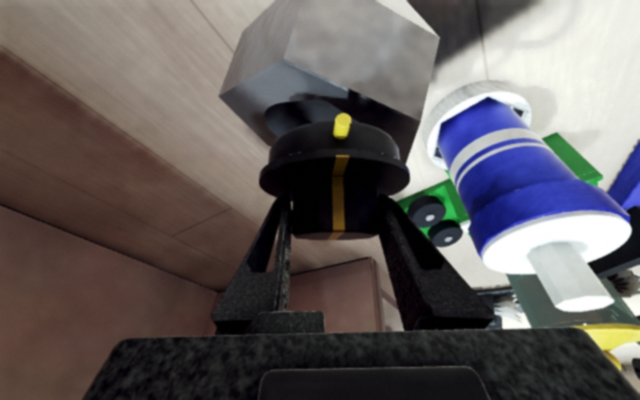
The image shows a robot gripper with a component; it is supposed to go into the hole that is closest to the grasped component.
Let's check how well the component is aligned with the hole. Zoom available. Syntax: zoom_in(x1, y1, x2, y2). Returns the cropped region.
zoom_in(170, 40, 510, 380)
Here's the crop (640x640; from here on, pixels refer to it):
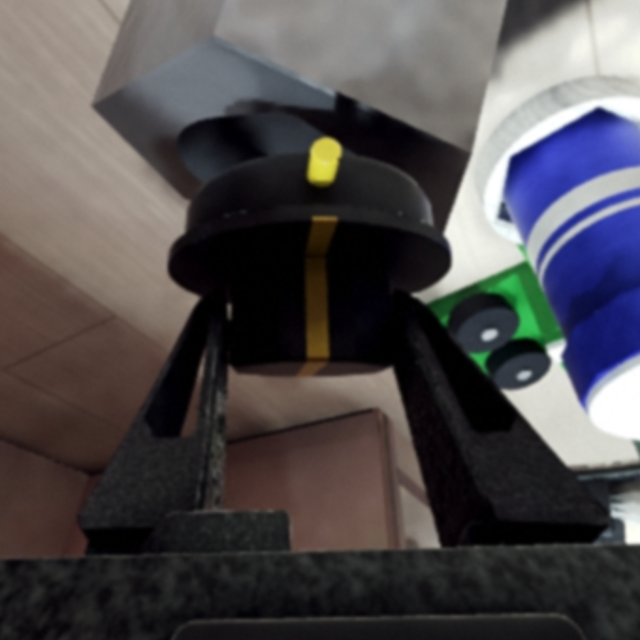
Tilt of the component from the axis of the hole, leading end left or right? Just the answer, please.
left
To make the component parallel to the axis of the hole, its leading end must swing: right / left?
right
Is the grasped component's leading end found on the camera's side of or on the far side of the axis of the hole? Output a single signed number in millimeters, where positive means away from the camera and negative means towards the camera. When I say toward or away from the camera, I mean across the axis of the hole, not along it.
-27.9
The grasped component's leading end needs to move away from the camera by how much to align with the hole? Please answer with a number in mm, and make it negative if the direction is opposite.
+27.9
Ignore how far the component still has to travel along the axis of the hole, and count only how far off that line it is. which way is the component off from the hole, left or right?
right
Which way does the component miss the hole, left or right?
right
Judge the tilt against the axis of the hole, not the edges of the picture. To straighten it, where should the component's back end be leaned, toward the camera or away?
It should be leaned away from the camera.
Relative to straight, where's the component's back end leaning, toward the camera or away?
It's leaning toward the camera.
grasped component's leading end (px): x=306, y=215
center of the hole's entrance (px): x=283, y=183
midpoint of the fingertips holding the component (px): x=307, y=303
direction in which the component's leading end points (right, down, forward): [0.00, -0.97, 0.25]
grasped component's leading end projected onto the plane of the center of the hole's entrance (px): x=322, y=157
